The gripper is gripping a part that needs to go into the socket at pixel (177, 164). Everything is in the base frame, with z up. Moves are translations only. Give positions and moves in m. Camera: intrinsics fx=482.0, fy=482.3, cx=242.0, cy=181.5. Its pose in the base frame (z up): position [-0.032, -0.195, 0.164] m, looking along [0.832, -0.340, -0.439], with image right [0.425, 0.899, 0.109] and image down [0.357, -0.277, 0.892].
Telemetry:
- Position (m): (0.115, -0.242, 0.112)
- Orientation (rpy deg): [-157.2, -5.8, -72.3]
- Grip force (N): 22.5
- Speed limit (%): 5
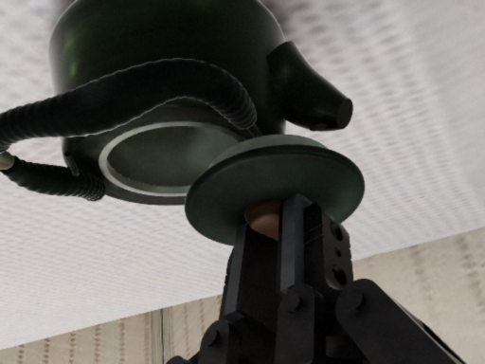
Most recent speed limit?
5%
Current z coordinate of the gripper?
0.112 m
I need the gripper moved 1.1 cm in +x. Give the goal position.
(0.126, -0.242, 0.112)
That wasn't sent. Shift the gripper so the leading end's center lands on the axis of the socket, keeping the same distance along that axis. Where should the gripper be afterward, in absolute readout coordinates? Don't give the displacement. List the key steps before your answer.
Now at (0.115, -0.242, 0.112)
Move by (-0.003, -0.036, 0.000)
x: 0.115 - 0.003 = 0.112
y: -0.242 - 0.036 = -0.278
z: 0.112 + 0.000 = 0.112
Answer: (0.112, -0.278, 0.112)
